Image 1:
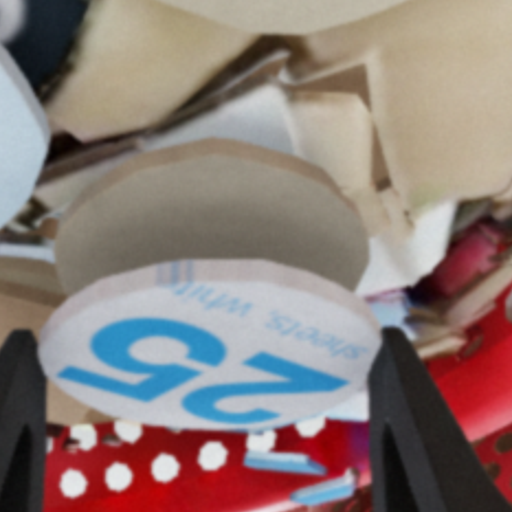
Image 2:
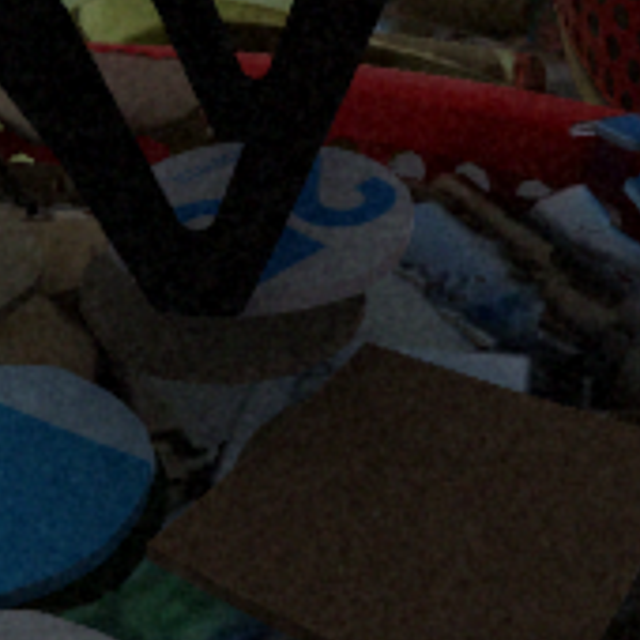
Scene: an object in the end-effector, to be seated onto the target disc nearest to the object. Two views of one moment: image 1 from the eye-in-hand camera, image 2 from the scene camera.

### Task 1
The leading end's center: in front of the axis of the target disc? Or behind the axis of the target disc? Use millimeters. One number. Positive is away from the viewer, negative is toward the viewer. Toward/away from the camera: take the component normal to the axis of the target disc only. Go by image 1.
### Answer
6.7
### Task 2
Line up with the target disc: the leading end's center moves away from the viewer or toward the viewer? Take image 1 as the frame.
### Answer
toward
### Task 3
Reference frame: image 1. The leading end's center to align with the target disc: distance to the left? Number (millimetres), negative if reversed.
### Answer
-0.3
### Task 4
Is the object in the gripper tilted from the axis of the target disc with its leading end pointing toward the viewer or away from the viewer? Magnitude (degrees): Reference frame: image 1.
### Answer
toward, 1 degree
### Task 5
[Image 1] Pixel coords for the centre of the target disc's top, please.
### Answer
(211, 270)
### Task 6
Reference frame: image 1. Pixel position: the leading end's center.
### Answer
(209, 352)
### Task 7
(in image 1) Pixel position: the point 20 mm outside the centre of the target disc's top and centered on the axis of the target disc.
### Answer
(211, 373)
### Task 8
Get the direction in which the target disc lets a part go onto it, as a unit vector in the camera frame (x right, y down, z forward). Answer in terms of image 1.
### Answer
[0.00, -0.83, 0.55]
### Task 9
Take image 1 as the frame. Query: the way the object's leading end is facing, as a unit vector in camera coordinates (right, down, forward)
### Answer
[-0.01, -0.84, 0.54]
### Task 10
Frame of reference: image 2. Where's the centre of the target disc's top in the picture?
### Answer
(224, 280)
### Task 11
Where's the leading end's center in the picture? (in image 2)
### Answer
(258, 225)
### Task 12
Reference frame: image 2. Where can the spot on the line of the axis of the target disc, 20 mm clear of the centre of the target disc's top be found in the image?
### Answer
(221, 188)
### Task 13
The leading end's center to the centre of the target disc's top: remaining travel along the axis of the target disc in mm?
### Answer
12.6 mm
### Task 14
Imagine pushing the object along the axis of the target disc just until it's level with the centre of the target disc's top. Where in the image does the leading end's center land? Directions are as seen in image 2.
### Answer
(258, 282)
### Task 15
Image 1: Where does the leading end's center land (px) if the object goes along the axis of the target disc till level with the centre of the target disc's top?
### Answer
(209, 292)
